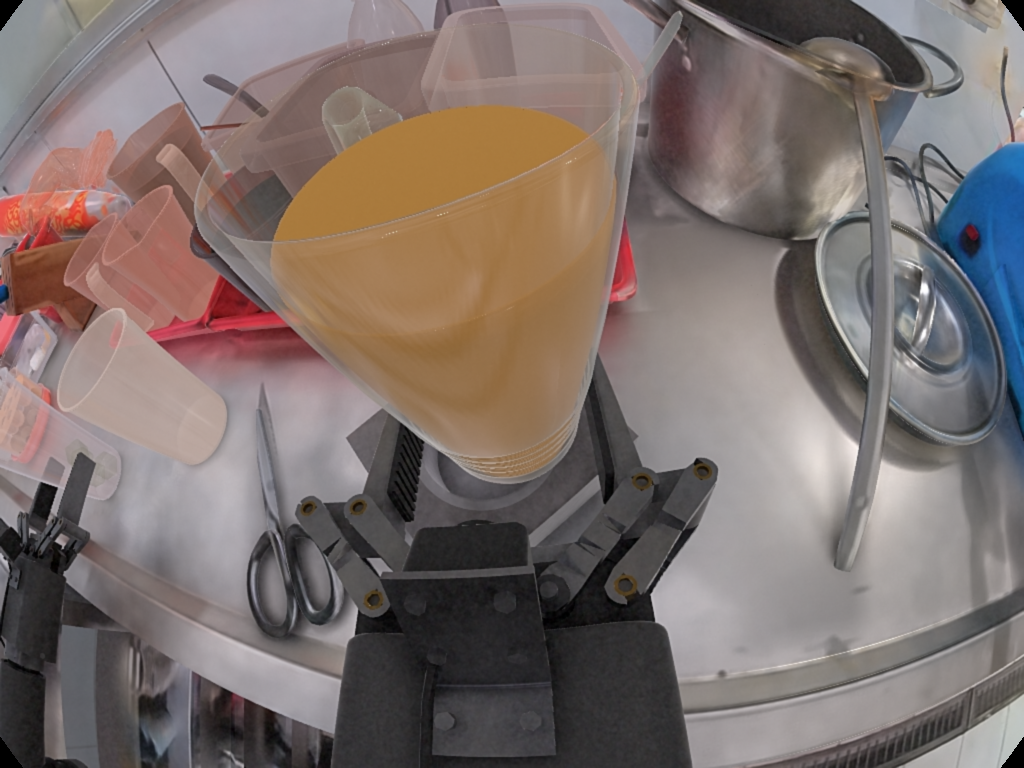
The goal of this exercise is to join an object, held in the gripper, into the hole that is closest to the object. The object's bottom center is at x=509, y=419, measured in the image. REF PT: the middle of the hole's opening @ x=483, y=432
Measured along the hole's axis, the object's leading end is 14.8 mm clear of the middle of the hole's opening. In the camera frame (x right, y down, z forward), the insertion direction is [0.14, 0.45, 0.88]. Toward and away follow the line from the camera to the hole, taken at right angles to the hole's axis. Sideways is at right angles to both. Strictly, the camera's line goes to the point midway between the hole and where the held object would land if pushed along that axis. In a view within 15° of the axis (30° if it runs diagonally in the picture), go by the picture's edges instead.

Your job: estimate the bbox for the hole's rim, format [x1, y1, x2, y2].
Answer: [418, 371, 552, 499]
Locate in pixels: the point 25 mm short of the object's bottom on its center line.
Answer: x=502, y=397
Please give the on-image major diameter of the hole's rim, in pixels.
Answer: 136 px
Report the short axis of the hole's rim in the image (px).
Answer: 125 px
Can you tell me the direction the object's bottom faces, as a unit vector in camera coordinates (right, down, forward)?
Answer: [0.13, 0.45, 0.88]
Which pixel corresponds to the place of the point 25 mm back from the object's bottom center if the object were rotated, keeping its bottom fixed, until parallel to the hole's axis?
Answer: x=501, y=397
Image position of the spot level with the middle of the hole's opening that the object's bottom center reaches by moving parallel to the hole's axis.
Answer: x=513, y=430
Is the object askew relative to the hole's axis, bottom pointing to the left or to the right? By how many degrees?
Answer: Left, 0.7 degrees
